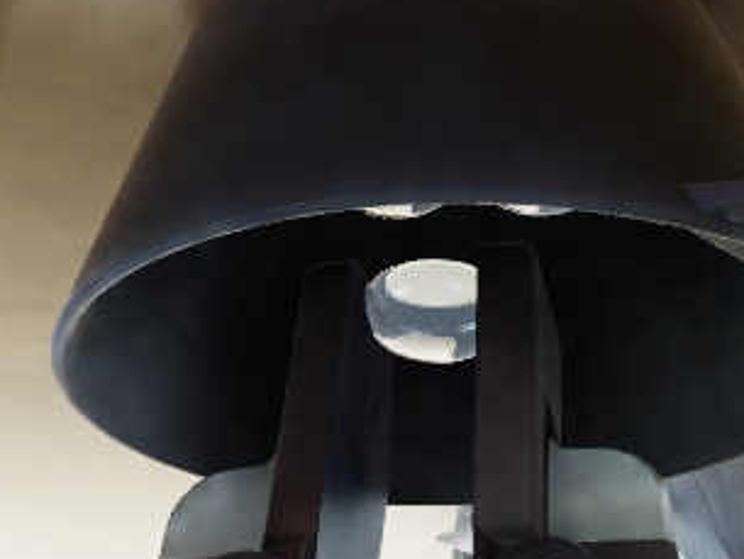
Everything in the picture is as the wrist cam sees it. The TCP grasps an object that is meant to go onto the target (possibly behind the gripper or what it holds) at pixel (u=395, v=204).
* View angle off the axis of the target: 62°
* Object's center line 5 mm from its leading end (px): (435, 321)
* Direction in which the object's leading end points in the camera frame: [0.04, -0.79, 0.62]
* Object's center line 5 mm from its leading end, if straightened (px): (436, 321)
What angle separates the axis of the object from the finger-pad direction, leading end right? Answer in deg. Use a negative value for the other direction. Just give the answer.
0
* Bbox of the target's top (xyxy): [353, 184, 436, 224]
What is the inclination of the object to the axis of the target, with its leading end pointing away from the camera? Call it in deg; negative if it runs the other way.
1
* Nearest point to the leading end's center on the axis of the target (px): (394, 292)
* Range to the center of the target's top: 16.7 cm
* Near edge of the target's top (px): (394, 184)
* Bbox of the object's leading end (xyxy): [366, 252, 505, 314]
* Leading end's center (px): (435, 284)
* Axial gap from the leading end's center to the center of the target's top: 12.8 mm
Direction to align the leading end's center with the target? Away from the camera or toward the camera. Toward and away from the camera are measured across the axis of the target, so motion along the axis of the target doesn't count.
Away
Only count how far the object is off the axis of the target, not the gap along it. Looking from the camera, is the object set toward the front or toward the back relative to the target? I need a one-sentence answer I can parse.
It is set toward the front.
